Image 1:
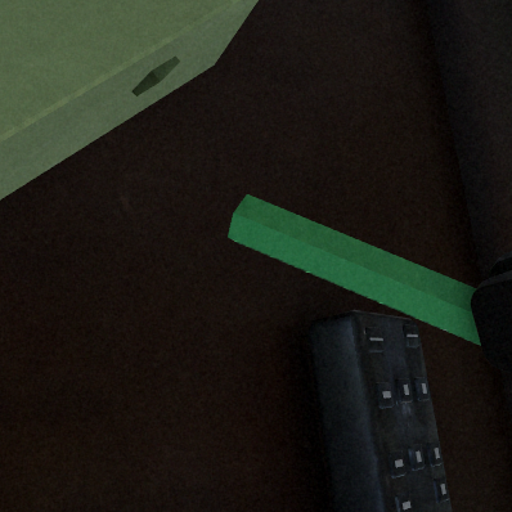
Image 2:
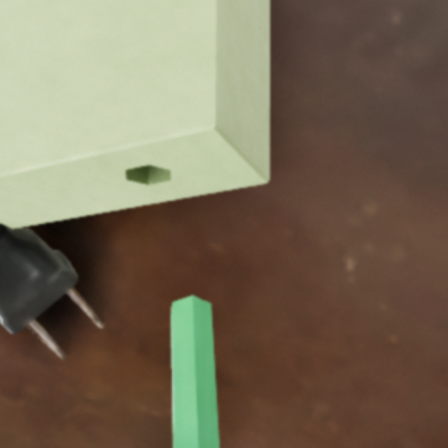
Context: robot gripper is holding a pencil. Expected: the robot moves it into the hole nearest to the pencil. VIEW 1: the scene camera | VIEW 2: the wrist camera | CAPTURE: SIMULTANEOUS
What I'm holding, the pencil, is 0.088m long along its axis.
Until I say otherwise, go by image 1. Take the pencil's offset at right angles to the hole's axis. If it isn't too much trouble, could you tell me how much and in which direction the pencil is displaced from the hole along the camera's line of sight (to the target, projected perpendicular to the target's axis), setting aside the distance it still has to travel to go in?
12 mm away from the camera

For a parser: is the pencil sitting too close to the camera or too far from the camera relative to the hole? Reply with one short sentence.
It is too far from the camera.

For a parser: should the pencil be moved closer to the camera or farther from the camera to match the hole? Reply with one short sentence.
It should be moved closer to the camera.

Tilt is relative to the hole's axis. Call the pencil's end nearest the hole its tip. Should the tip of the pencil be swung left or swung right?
It should be swung right.

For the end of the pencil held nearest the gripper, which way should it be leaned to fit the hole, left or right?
left

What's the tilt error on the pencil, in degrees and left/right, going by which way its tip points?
26° left

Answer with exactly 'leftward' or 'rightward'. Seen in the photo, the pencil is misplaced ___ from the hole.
leftward

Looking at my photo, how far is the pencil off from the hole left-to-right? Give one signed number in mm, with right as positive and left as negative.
-4 mm

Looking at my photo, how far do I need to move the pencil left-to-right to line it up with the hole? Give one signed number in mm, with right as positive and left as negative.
+4 mm

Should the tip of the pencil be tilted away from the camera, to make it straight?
No
